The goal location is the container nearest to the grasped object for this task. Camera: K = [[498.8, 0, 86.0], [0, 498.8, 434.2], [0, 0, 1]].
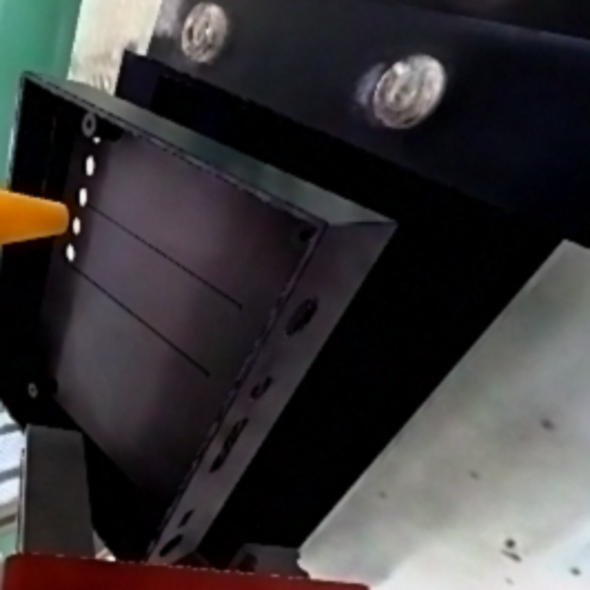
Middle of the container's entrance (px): (209, 310)
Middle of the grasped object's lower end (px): (141, 324)
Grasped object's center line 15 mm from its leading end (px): (106, 329)
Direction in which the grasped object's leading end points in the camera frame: [0.78, -0.24, 0.58]
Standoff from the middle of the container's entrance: 26 mm
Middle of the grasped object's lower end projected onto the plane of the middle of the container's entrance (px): (194, 316)
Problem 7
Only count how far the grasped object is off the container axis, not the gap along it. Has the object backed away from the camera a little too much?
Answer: Yes
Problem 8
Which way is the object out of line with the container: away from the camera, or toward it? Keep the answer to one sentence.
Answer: It is out of line away from the camera.
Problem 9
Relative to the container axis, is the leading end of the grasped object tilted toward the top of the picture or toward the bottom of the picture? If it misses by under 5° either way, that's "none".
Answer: none
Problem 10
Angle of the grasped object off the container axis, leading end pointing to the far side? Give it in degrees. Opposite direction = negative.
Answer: 1
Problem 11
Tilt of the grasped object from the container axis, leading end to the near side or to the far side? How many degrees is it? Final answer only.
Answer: 1° to the far side
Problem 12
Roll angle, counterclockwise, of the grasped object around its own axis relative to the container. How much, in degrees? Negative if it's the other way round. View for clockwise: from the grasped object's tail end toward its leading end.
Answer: 0
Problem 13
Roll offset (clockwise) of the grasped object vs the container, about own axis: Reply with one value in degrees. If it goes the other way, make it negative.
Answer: 0
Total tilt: 1°
